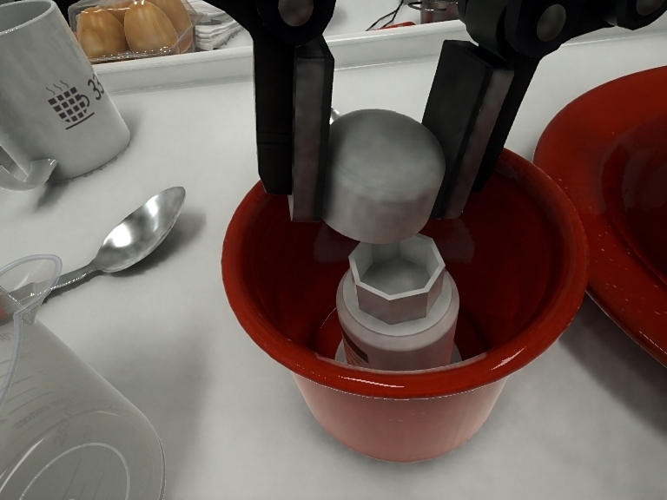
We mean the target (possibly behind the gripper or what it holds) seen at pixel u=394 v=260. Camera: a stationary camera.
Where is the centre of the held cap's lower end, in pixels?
[370, 193]
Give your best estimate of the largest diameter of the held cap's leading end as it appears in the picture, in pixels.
125 px
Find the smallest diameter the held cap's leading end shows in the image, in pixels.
88 px
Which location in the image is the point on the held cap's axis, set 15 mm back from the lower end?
[384, 148]
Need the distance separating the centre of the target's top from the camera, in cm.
10.9 cm
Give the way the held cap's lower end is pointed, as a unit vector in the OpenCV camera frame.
[-0.14, 0.57, 0.81]
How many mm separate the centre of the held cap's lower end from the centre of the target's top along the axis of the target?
17.5 mm
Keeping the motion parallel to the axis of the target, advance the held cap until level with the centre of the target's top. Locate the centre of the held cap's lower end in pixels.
[374, 239]
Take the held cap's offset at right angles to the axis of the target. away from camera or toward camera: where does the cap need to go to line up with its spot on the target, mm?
toward camera, 8.3 mm
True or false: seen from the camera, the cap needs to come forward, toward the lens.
True
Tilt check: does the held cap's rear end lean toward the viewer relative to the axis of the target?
Yes
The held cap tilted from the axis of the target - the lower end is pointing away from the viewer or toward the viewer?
Away
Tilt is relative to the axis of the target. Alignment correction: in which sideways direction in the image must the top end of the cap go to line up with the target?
Left
